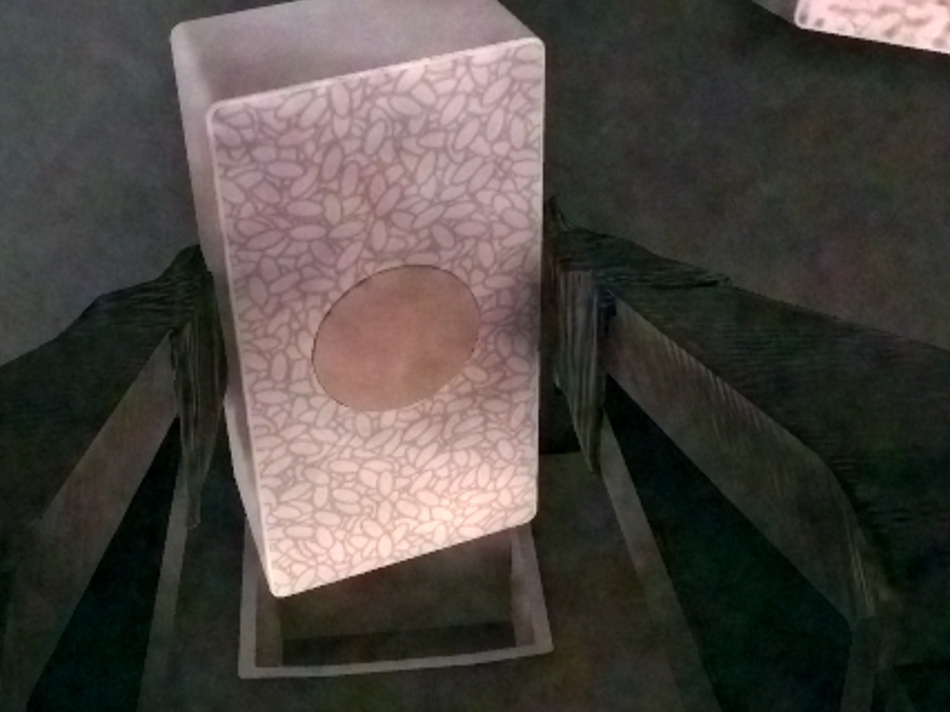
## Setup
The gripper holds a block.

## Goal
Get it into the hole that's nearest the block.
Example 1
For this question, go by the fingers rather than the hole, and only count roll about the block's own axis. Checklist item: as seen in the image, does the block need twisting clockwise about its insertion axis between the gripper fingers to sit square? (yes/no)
Yes
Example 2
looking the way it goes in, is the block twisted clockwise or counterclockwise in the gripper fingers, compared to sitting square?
counterclockwise
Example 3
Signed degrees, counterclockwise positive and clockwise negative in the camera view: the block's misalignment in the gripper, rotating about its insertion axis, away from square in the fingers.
15°
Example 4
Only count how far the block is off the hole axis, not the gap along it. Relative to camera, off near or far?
Far
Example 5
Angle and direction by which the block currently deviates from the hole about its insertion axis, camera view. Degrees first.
16° counterclockwise
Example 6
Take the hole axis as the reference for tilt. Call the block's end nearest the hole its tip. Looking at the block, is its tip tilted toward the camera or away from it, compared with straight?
toward
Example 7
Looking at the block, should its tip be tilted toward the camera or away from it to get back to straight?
away
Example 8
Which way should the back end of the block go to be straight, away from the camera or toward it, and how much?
Toward the camera, 7 degrees.
